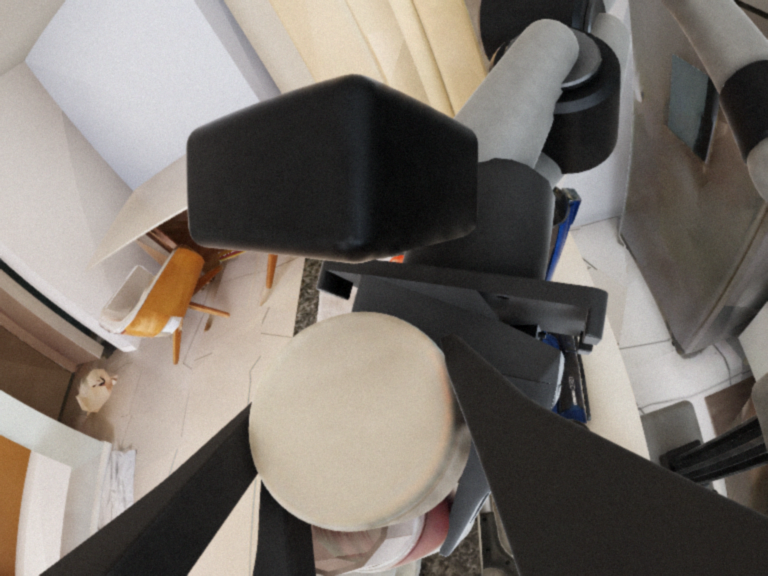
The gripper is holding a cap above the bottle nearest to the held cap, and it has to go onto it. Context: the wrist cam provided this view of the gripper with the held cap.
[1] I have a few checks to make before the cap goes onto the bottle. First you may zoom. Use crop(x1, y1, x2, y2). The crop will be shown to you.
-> crop(190, 166, 600, 576)
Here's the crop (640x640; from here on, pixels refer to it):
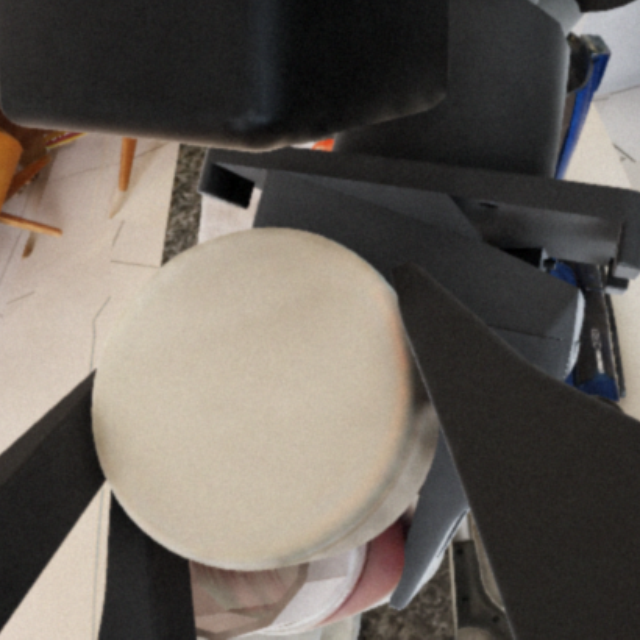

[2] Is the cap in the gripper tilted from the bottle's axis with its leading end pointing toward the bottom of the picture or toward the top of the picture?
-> up

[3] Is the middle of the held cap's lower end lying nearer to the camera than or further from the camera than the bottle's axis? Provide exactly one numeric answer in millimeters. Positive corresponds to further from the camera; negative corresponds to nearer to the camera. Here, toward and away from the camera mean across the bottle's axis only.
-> -11.4

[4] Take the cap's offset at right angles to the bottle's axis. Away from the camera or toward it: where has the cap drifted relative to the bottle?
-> Toward it

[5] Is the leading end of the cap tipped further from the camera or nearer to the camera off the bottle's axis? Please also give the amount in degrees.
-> further, 4°

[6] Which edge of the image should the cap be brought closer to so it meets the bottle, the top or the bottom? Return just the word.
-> bottom

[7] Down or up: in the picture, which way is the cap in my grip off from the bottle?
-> up

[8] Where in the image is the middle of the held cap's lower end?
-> [298, 421]

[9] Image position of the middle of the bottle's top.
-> [207, 534]

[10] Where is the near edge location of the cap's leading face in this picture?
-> [438, 445]

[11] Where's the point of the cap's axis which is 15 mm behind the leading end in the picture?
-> [257, 399]

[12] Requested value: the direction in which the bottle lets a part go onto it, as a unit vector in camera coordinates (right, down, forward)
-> [0.37, 0.56, 0.74]

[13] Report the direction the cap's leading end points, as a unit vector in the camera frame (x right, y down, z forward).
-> [0.31, 0.53, 0.79]

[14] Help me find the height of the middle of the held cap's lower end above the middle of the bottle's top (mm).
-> 4.3 mm

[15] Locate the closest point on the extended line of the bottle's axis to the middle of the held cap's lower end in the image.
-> [191, 532]

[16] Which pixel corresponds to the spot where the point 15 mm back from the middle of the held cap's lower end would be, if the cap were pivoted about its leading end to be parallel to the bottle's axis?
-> [250, 393]

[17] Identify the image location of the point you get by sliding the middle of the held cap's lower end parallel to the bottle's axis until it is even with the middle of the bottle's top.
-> [309, 427]
